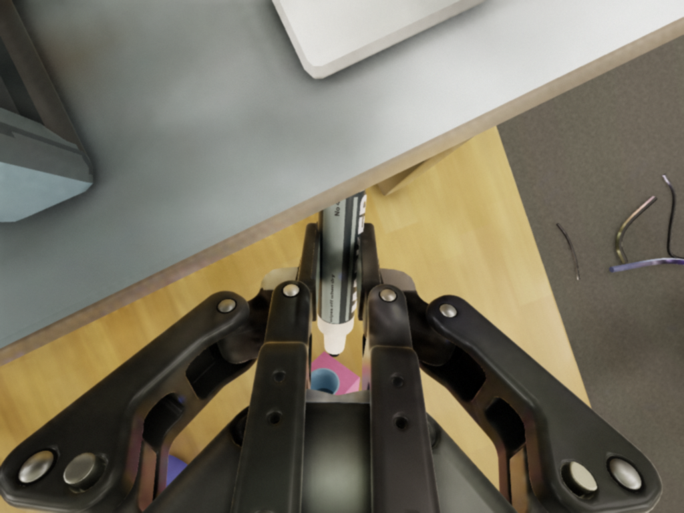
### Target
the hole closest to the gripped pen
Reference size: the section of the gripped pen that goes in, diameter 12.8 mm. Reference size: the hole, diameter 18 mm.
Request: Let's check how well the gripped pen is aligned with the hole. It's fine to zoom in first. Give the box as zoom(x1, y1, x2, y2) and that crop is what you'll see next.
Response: zoom(280, 280, 450, 450)
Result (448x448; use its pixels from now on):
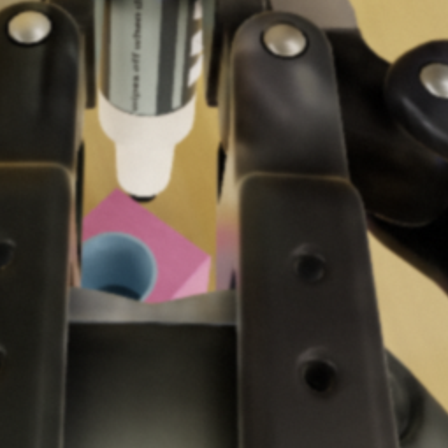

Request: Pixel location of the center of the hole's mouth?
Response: x=112, y=270

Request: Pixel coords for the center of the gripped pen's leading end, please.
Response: x=142, y=196

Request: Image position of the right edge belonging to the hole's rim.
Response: x=153, y=270

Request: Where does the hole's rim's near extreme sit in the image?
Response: x=111, y=309

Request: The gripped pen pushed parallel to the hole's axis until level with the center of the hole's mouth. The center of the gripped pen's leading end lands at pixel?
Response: x=139, y=271

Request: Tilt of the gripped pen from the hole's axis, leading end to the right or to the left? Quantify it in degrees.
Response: Left, 1°

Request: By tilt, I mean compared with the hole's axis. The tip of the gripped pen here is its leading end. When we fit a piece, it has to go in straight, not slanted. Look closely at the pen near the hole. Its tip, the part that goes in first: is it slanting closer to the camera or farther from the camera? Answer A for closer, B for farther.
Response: A

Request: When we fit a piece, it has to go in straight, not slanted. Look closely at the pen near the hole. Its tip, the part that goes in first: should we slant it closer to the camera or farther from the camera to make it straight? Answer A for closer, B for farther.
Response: B
